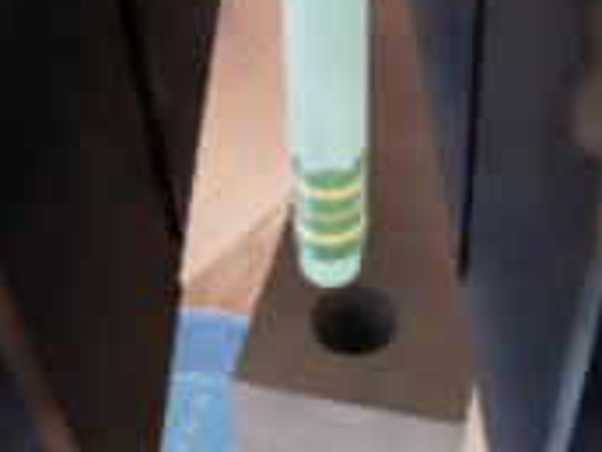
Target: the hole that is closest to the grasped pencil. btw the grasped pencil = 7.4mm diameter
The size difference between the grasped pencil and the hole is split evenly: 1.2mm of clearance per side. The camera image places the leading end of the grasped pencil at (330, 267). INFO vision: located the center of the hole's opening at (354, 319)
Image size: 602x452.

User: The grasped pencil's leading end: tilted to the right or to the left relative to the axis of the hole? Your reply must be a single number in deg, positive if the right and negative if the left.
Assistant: 0
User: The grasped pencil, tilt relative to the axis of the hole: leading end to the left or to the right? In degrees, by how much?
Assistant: 0°
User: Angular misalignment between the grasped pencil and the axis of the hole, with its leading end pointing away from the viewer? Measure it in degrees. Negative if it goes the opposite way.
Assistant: -1
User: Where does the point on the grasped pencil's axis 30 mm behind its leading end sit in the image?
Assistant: (326, 65)
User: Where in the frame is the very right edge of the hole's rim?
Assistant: (398, 319)
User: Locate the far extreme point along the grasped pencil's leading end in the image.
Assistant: (330, 245)
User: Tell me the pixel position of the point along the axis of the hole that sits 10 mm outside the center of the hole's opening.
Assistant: (354, 266)
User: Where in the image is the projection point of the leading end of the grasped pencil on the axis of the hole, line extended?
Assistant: (354, 269)
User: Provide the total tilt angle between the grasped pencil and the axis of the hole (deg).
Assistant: 1°
